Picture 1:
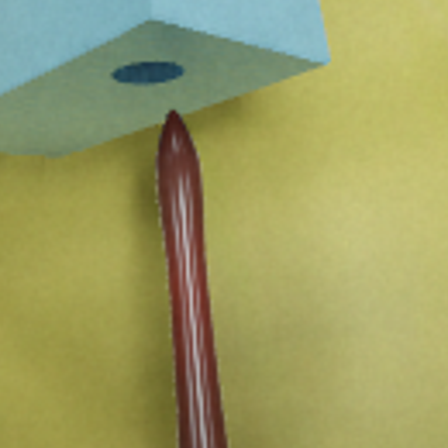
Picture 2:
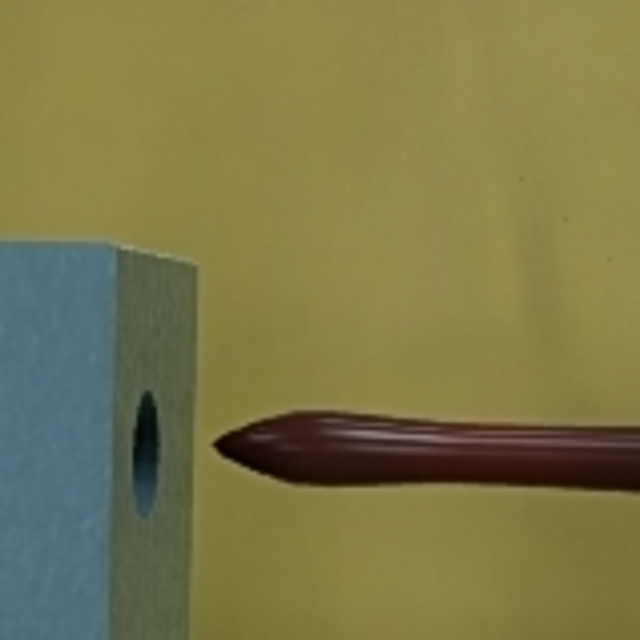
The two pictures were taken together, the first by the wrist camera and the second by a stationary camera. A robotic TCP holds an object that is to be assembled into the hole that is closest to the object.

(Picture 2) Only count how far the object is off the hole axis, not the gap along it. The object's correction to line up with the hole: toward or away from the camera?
Toward
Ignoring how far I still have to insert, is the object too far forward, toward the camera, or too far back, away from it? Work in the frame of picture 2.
It's too far back.
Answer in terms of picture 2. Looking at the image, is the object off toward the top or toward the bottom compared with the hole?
It's off toward the top of the image.
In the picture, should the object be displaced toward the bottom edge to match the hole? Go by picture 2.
Yes
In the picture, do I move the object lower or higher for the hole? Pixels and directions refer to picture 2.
Move it lower in the picture.
